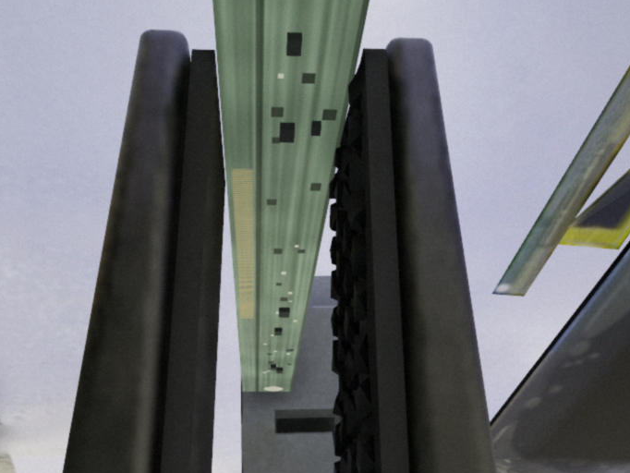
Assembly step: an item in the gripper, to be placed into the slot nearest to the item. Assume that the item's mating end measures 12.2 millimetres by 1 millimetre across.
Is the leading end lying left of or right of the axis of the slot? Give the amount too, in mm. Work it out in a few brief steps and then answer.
Leading end at (266, 389), slot at (308, 420)
Gap along the axis ≈ 7.3 mm
Pushed straight in, it lands at (266, 395)
Its miss has a component of 42.1 px left
Scale that way ≈ 3.87 px/mm
Offset = 42.1 / 3.87 = 10.9 mm
Final answer: 10.9 mm left

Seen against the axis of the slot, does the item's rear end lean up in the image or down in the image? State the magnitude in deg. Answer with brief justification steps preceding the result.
Leading end at (266, 389)
50 mm back along its center line: (270, 329)
If it were straight, that would be at (274, 334)
The difference has a component of 4.3 px up in the image
At about 5.15 px/mm, that's 4.3 / 5.15 = 0.8 mm
Its rear end leans asin(0.8 / 50) = 1° that way, so its leading end points down in the image
Final answer: 1° up

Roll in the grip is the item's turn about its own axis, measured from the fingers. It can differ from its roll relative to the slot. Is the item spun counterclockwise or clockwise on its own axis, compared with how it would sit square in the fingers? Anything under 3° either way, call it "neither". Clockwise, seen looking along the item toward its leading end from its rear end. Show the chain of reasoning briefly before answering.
Across its leading end, its midline runs from (242, 389) to (291, 389)
Square in the fingers, that would run from (242, 389) to (291, 390)
So it's rolled about 1° counterclockwise
Final answer: neither

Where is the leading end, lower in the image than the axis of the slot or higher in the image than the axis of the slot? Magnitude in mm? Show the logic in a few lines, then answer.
Leading end at (266, 389), slot at (308, 420)
Gap along the axis ≈ 7.3 mm
Pushed straight in, it lands at (266, 395)
Its miss has a component of 24.7 px up in the image
Scale that way ≈ 3.89 px/mm
Offset = 24.7 / 3.89 = 6.3 mm
Final answer: 6.3 mm higher
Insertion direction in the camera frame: [-0.06, 0.38, 0.92]
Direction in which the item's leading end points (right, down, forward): [-0.05, 0.39, 0.92]
